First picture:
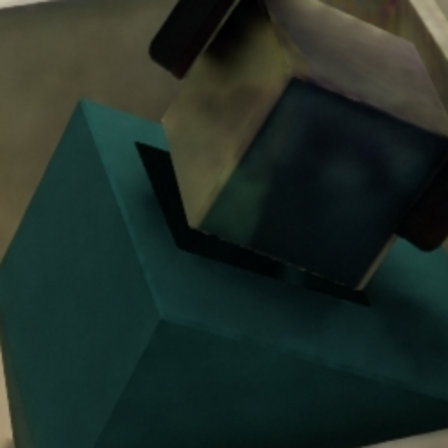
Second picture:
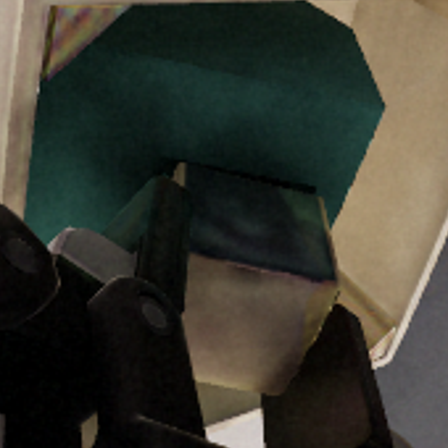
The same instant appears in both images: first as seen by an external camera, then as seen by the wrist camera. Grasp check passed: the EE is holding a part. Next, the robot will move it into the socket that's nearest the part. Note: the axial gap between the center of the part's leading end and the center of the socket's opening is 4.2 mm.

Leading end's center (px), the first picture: [258, 205]
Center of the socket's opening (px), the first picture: [250, 222]
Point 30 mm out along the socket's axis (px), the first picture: [342, 50]
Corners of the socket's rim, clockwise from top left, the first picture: [133, 140], [314, 199], [372, 308], [177, 249]
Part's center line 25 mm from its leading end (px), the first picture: [345, 69]
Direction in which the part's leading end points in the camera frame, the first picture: [-0.50, 0.76, 0.42]
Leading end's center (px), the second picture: [229, 237]
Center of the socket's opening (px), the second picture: [217, 232]
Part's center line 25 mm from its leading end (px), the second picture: [232, 320]
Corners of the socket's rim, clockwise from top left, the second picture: [158, 155], [317, 186], [268, 297], [124, 272]
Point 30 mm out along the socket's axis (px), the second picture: [222, 341]
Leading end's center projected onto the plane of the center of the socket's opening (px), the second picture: [228, 223]
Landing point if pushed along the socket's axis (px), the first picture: [246, 229]
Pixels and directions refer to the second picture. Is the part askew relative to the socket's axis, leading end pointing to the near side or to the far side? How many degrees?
Far side, 5°
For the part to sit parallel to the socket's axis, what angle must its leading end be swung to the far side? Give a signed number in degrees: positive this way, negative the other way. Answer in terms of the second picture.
-5
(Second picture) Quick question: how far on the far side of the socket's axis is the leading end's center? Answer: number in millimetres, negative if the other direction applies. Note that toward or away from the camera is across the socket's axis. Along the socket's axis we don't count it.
-2
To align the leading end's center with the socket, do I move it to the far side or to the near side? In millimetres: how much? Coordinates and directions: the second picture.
Far side, 2 mm
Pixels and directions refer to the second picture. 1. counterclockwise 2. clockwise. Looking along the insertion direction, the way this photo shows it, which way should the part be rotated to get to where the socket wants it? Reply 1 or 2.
1
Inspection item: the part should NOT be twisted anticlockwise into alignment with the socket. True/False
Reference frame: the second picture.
False
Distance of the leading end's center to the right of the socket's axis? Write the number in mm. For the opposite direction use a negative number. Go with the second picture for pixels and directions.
2
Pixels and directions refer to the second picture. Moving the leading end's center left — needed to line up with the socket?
Yes
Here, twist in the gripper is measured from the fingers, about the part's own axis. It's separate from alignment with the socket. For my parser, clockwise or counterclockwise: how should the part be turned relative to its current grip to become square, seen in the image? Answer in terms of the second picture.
clockwise
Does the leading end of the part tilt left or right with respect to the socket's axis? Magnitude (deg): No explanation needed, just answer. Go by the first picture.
Left, 4°
